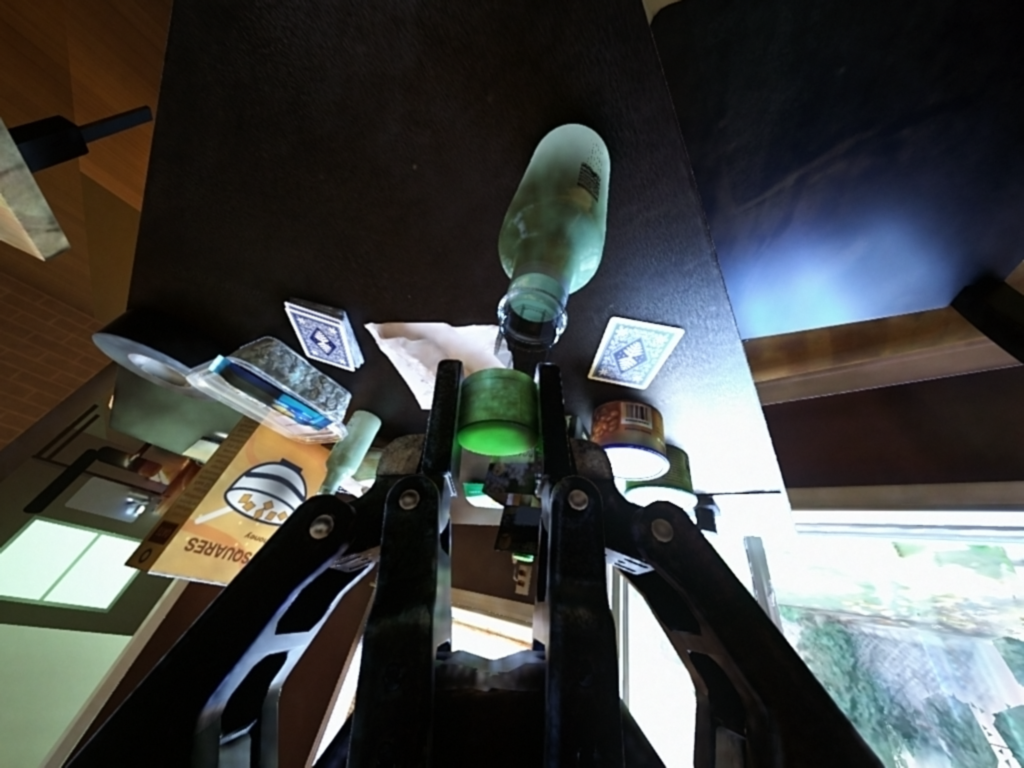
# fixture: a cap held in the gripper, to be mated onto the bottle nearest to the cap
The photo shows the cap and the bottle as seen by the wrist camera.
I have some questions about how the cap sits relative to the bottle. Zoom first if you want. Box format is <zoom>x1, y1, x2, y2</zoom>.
<zoom>410, 310, 570, 470</zoom>
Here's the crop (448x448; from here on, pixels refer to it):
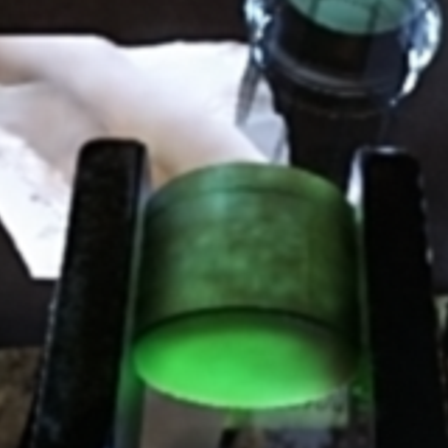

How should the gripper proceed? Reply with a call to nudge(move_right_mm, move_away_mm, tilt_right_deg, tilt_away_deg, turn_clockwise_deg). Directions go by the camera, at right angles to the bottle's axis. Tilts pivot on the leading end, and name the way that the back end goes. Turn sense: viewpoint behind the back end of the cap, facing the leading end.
nudge(4.0, -7.4, -12, 0, 0)
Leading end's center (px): (251, 226)
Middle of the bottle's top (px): (314, 123)
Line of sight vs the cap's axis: 56.9 degrees
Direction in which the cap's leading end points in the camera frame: [0.01, -0.83, 0.56]
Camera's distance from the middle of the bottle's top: 10.6 cm
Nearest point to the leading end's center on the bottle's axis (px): (294, 199)
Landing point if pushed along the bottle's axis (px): (272, 152)
